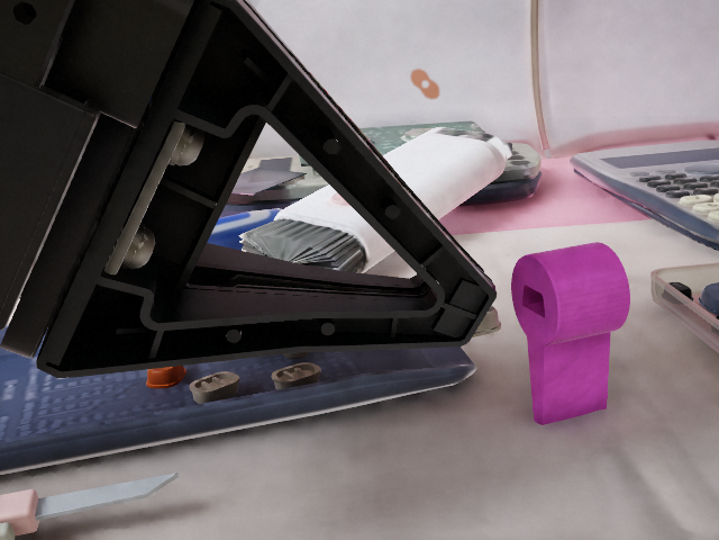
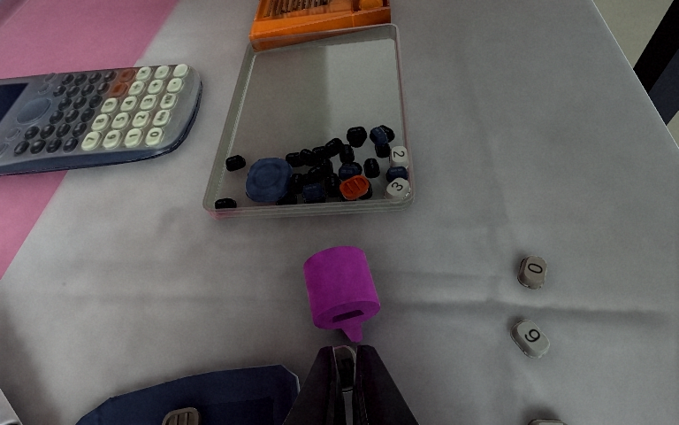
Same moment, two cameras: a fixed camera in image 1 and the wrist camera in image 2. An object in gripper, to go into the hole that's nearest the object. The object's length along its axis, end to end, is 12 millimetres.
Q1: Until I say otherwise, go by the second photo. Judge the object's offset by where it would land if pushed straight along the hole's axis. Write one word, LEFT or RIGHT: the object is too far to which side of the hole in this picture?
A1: LEFT
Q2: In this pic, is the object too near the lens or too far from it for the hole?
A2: Too far
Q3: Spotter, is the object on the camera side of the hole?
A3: No
